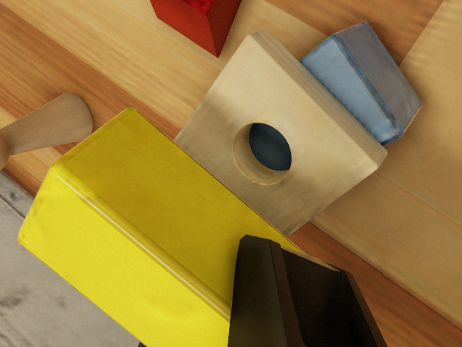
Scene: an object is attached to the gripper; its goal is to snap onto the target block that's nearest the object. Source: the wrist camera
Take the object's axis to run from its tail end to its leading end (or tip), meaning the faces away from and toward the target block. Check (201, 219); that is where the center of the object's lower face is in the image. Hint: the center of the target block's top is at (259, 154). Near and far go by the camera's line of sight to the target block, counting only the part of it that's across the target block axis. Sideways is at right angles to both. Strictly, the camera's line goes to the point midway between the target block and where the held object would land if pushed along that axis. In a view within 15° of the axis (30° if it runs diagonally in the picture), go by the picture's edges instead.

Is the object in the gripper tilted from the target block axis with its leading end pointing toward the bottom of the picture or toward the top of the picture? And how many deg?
11 degrees up
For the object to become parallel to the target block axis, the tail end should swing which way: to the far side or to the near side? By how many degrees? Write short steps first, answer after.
Leading end at (201, 219)
20 mm back along its center line: (165, 272)
If it were straight, that would be at (151, 261)
The difference has a component of 2.8 px to the near side
At about 2.76 px/mm, that's 2.8 / 2.76 = 1.0 mm
Its tail end leans asin(1.0 / 20) = 3° that way, so its leading end points to the far side
=> 3 degrees to the far side
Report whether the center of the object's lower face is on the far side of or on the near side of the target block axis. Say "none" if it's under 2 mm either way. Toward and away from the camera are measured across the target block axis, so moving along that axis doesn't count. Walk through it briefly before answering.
Leading end at (201, 219), target block at (259, 154)
Gap along the axis ≈ 19.9 mm
Pushed straight on, it lands at (239, 187)
Its miss has a component of 35.6 px to the far side
Scale that way ≈ 2.94 px/mm
Offset = 35.6 / 2.94 = 12.1 mm
=> Far side
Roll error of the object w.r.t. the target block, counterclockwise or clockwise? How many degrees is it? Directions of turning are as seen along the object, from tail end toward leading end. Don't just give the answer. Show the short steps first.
Across its leading end, its midline runs from (108, 140) to (290, 294)
Matched to the target block, that would run from (108, 141) to (292, 294)
So it's rolled about 1° clockwise
=> 1 degree clockwise
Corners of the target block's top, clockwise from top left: (247, 31), (381, 168), (268, 252), (167, 144)
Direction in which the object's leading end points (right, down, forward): [0.39, -0.54, 0.75]
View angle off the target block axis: 34 degrees
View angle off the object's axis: 44 degrees
